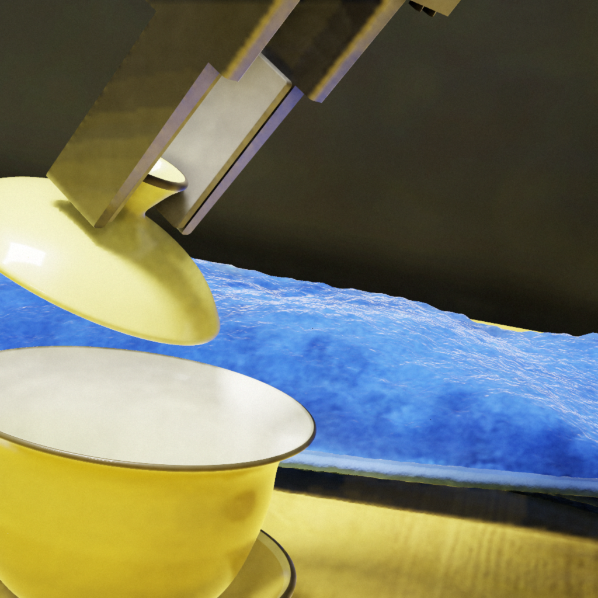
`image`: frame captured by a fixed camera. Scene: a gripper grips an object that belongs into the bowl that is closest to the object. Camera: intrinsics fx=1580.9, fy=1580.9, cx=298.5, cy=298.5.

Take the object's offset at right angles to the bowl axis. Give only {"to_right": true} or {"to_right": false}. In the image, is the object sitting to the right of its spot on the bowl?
{"to_right": false}
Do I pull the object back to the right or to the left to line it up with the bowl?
right
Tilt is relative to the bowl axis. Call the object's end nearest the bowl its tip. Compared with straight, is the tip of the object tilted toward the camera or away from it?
The tip is tilted 4° away from the camera.
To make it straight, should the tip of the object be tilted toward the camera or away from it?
The tip should be tilted 4° toward the camera.
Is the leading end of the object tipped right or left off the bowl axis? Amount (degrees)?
Left, 18°
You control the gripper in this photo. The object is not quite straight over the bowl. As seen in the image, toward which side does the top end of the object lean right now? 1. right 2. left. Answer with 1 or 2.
1
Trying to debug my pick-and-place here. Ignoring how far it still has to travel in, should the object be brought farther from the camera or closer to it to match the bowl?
Closer
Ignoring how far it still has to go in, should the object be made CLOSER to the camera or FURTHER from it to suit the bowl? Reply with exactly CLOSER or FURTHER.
CLOSER
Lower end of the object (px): (84, 268)
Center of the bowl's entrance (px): (132, 400)
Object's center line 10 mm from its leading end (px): (100, 233)
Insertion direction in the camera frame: [-0.15, 0.96, 0.22]
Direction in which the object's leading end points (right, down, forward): [-0.46, 0.86, 0.24]
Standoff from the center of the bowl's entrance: 25.7 mm
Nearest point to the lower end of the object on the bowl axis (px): (145, 298)
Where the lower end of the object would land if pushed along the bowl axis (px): (72, 365)
